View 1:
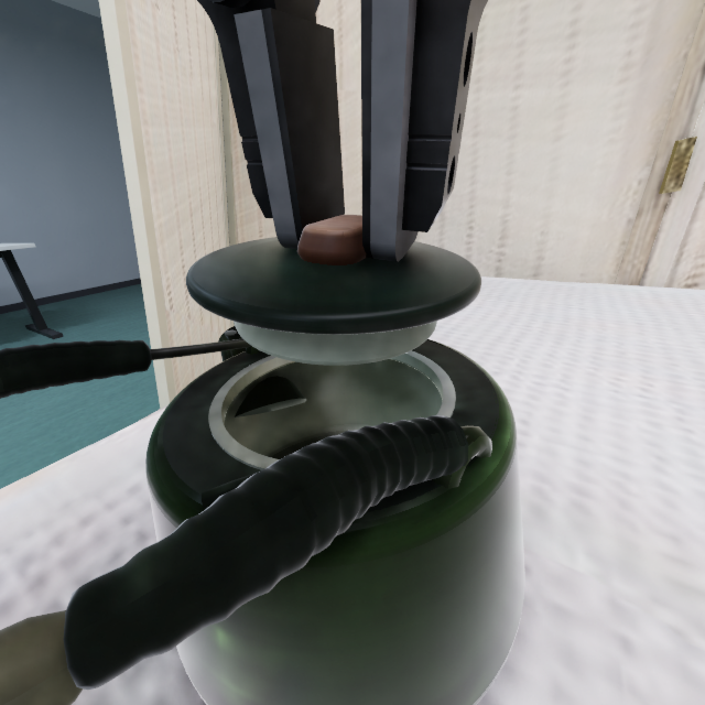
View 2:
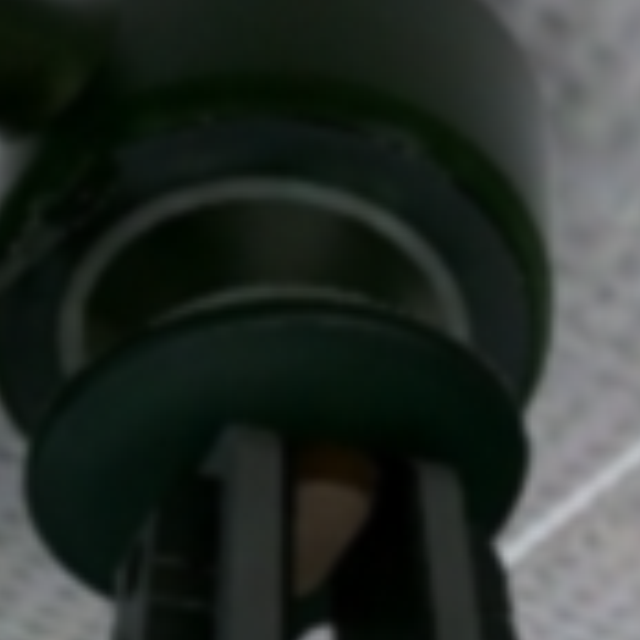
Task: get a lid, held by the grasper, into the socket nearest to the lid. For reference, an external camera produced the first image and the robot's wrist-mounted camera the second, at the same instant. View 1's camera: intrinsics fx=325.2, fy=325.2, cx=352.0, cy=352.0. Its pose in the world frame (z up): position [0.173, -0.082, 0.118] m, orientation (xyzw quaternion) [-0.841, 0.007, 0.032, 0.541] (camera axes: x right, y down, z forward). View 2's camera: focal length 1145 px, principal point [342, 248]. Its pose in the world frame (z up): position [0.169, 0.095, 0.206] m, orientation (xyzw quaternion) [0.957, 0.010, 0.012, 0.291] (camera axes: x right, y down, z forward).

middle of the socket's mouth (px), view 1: [332, 385]
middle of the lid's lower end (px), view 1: [337, 315]
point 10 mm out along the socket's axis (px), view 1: [329, 349]
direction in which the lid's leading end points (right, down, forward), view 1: [-0.02, 0.86, 0.51]
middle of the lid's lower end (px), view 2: [276, 415]
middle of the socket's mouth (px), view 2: [265, 356]
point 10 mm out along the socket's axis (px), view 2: [262, 402]
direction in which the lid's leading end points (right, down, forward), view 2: [-0.10, -0.64, 0.76]
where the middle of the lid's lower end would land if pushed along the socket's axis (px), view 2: [279, 334]
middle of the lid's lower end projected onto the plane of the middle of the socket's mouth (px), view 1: [342, 376]

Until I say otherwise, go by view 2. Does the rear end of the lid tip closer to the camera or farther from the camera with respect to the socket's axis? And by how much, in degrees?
6° farther

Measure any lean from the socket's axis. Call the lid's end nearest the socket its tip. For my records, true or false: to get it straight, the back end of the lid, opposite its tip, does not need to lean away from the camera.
True

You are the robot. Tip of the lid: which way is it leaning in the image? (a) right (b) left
b

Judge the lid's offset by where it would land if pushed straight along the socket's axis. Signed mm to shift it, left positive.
2.0 mm

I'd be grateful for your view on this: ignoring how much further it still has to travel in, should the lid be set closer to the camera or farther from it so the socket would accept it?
farther

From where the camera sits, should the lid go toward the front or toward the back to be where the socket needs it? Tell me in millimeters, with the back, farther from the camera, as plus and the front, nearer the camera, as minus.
+4.3 mm
